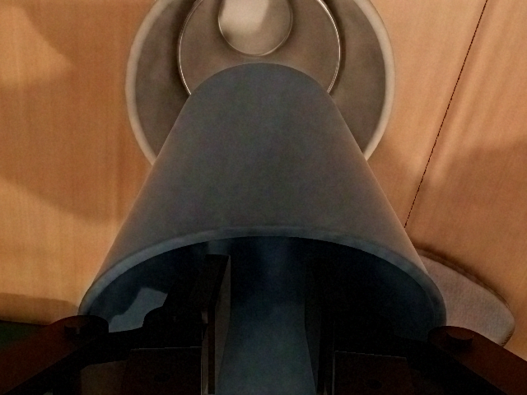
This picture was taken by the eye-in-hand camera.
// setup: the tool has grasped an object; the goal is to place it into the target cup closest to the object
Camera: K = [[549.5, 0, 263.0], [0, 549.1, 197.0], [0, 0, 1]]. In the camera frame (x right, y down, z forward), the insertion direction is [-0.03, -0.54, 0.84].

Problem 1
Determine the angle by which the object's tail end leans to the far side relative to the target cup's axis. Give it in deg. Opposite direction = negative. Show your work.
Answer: If it were straight, the object would be seen about 25° from end-on
It's seen about 39° from end-on
Its tail end leans 39 - 25 = 14° to the far side, so its leading end points to the near side
Answer: 14
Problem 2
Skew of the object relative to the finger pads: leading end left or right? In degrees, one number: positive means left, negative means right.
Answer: 2
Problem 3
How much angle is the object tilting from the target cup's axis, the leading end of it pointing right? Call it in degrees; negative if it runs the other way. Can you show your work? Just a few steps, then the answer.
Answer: Leading end at (259, 126)
50 mm back along its center line: (260, 244)
If it were straight, that would be at (264, 210)
The difference has a component of 5.9 px left
At about 3.85 px/mm, that's 5.9 / 3.85 = 1.5 mm
Its tail end leans asin(1.5 / 50) = 2° that way, so its leading end points right
Answer: 2
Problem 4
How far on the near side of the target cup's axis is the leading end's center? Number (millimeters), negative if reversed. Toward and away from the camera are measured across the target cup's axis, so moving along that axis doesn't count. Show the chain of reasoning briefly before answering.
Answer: Leading end at (259, 126), target cup at (261, 101)
Gap along the axis ≈ 9.0 mm
Pushed straight in, it lands at (258, 115)
Its miss has a component of 13.4 px to the far side
Scale that way ≈ 2.73 px/mm
Offset = 13.4 / 2.73 = 4.9 mm
Answer: -4.9
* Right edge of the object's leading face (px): (336, 123)
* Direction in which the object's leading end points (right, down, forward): [-0.01, -0.72, 0.69]
